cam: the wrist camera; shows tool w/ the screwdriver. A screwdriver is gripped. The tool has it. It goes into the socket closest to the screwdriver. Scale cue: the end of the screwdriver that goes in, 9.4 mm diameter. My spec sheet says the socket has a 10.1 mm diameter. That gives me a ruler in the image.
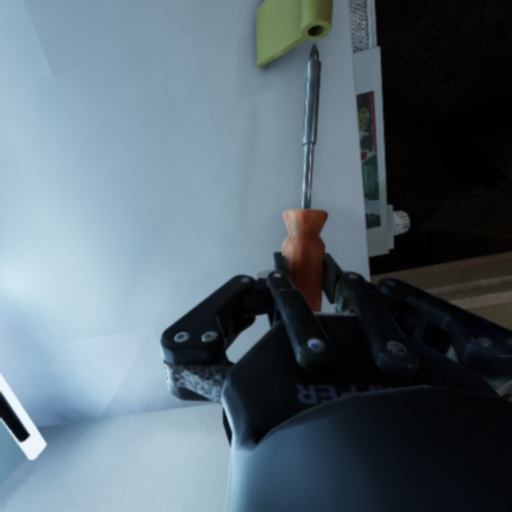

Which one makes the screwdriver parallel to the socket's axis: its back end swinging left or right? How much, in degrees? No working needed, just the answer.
0°

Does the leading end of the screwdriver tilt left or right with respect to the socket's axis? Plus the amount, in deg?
0°

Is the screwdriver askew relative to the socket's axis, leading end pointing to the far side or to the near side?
Far side

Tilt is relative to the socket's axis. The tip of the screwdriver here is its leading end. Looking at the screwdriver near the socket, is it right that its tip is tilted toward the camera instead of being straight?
No
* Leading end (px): (314, 44)
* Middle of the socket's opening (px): (316, 31)
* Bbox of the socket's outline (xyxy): [307, 25, 324, 36]
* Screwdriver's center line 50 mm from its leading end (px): (309, 130)
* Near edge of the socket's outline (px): (316, 25)
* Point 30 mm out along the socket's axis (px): (313, 88)
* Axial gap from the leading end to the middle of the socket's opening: 6.4 mm
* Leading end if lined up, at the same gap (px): (315, 43)
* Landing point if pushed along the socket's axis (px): (315, 31)
